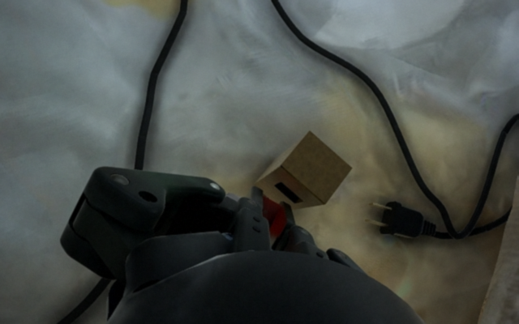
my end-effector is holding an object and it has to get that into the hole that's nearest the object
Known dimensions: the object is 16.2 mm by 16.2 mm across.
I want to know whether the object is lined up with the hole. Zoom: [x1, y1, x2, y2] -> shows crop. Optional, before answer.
[230, 140, 330, 240]
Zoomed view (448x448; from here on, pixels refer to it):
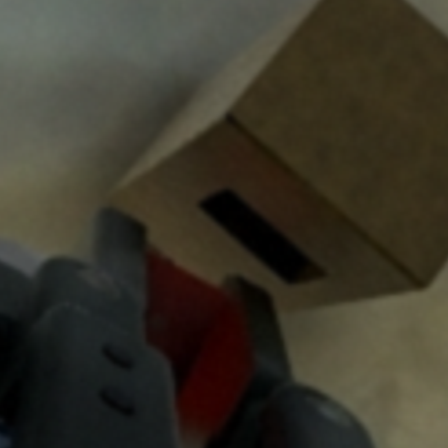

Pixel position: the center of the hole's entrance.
[259, 238]

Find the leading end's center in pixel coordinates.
[171, 273]

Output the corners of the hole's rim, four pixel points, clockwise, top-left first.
[194, 203], [227, 186], [330, 276], [288, 285]

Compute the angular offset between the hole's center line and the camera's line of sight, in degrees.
75 degrees

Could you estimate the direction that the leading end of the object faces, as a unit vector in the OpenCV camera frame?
[0.45, -0.84, 0.30]

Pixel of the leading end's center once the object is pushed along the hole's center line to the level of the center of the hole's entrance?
[215, 219]

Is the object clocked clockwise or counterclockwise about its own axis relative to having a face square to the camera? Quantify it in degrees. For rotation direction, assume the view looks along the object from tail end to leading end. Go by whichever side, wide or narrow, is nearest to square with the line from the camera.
Clockwise, 9 degrees

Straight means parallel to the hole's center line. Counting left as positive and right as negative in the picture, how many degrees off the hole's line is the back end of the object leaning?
-12°

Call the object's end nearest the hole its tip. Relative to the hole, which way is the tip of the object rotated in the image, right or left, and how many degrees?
Left, 12 degrees

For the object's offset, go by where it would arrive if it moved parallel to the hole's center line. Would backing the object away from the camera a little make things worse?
Yes
